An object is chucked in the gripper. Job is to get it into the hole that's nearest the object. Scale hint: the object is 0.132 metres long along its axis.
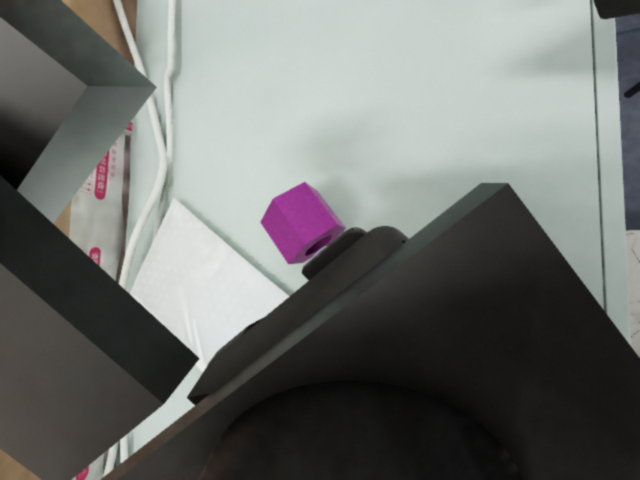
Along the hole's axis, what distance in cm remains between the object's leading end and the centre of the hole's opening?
0.37 cm

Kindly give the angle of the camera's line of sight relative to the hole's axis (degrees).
77°

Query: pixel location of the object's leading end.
x=321, y=250

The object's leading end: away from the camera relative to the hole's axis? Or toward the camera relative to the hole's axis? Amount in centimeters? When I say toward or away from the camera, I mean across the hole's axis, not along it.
Can't tell exactly from this view: somewhere between 0.80 cm toward and 0.40 cm away. A closer look or another angle would help.

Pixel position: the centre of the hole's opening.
x=318, y=245

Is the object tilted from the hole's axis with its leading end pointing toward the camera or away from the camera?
away

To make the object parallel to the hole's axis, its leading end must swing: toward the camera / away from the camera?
toward

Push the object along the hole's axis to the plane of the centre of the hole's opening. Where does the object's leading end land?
x=318, y=246
